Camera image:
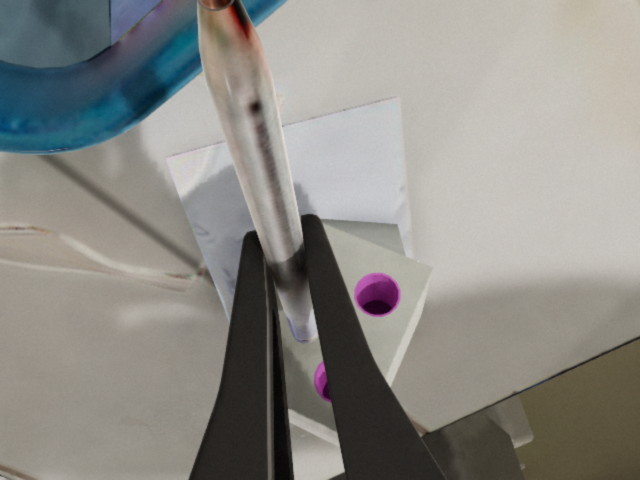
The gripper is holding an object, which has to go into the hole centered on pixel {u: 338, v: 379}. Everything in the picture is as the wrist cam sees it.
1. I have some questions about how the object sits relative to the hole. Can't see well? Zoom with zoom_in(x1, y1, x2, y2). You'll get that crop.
zoom_in(220, 270, 400, 450)
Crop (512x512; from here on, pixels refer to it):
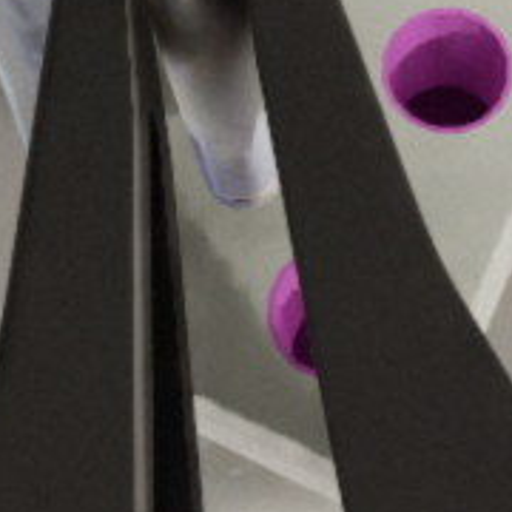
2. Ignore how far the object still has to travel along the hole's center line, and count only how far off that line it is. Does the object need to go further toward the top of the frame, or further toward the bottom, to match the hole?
Further toward the bottom
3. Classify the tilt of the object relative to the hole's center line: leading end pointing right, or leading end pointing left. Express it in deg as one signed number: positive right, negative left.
-1
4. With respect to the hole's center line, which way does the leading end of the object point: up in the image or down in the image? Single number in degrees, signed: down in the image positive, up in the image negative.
1
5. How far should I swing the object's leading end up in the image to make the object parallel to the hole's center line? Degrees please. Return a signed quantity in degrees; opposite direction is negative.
1
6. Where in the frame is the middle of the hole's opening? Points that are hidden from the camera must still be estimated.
(336, 310)
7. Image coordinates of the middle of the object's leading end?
(244, 170)
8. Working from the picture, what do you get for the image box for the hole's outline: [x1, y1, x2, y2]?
[274, 248, 399, 374]
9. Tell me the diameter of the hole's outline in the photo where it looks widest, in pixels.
129 px
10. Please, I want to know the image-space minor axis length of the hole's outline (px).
125 px
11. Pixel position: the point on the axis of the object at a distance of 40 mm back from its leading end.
(204, 21)
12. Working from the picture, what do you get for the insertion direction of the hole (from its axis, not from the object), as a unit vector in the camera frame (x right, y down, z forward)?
[0.07, 0.39, 0.92]
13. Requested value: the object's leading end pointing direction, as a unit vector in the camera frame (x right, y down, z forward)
[0.06, 0.41, 0.91]
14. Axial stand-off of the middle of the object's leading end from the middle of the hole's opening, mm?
Hard to tell from nearly end-on: roughly 0 to 15 mm. A look from the side would help.
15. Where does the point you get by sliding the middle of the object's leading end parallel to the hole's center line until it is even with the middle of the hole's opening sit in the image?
(254, 197)
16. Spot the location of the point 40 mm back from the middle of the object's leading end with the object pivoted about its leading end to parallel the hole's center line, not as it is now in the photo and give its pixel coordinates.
(195, 29)
